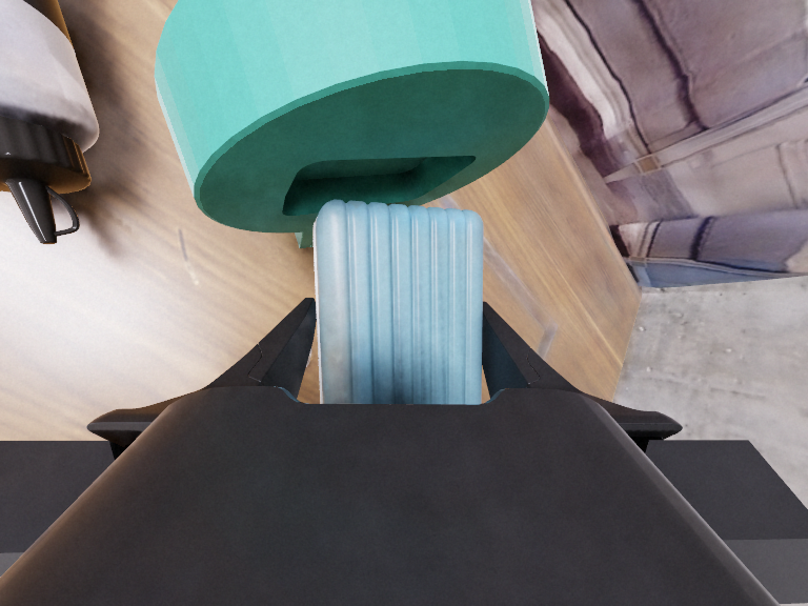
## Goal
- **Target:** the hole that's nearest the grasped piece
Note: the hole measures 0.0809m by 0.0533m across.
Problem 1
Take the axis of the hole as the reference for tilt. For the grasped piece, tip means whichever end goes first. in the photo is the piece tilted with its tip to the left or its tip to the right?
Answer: right
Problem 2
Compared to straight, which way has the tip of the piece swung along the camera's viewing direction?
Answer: Away from the camera
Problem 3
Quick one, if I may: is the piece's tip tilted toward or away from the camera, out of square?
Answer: Away
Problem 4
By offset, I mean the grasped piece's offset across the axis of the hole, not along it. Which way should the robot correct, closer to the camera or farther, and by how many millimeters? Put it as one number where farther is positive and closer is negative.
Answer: -8.4 mm
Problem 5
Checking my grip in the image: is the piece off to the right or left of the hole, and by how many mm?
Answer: Right, 3.9 mm
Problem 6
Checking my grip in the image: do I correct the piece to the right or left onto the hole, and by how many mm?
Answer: Left, 3.9 mm
